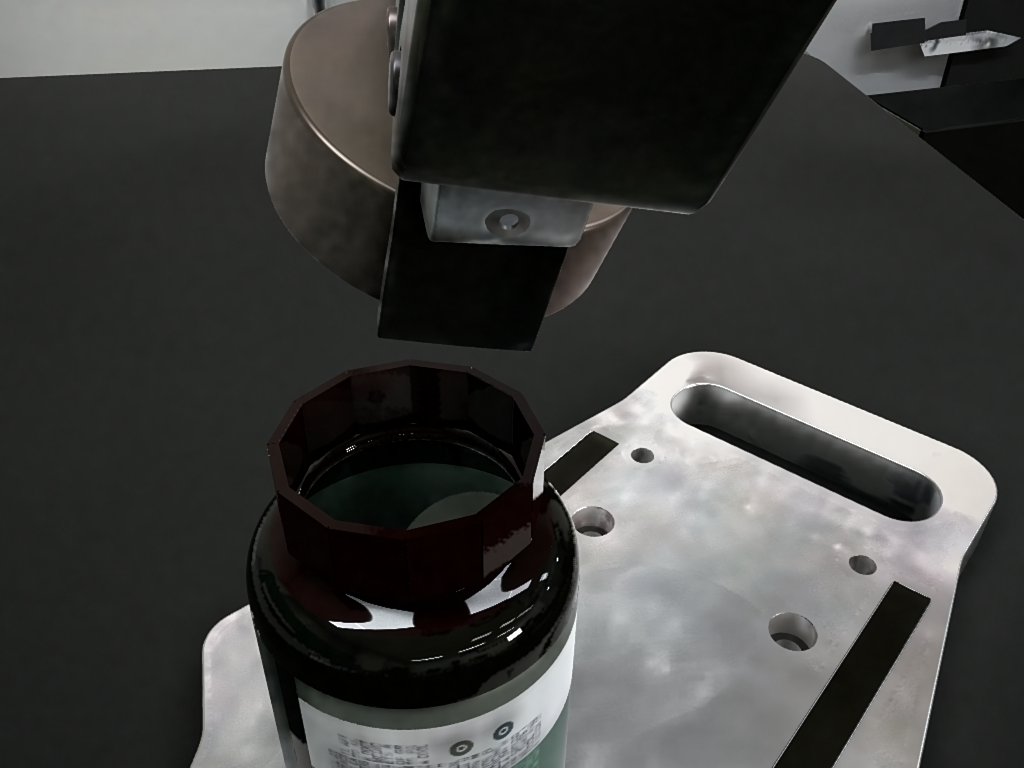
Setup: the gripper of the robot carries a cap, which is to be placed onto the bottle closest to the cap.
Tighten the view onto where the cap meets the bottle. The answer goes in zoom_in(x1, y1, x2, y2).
zoom_in(130, 0, 760, 630)
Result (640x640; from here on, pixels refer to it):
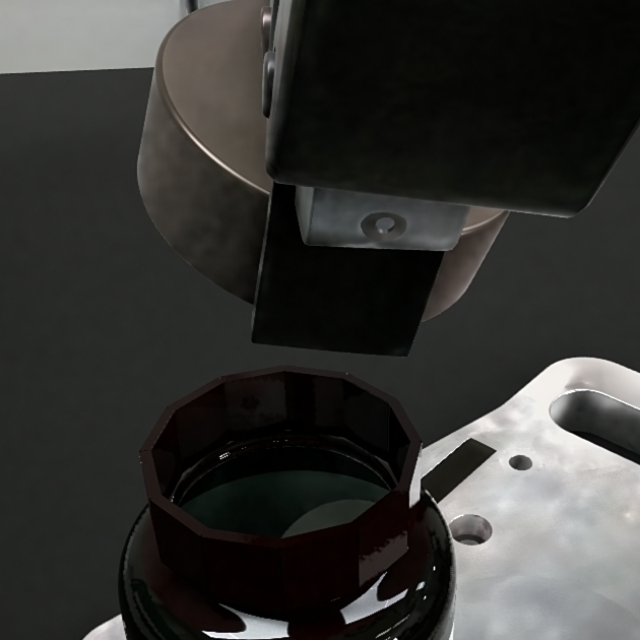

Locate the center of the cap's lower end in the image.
(315, 202)

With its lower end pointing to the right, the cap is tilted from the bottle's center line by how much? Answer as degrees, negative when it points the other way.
-17

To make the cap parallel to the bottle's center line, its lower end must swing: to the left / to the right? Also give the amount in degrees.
17° right

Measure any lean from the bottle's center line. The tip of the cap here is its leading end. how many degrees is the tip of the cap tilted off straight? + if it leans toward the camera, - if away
-13°

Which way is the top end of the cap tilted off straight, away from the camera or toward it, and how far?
Toward the camera, 13 degrees

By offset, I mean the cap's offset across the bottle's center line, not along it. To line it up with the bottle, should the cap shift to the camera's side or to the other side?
the camera's side

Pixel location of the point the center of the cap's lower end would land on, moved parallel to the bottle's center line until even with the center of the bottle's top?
(322, 410)

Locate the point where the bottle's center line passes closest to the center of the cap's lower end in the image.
(266, 231)

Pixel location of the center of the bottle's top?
(281, 445)

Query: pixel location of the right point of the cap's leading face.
(474, 235)

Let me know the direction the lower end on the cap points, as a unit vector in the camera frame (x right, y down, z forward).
[-0.33, 0.63, 0.70]

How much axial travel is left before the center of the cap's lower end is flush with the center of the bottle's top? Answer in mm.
41.1 mm

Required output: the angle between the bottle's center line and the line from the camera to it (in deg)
50
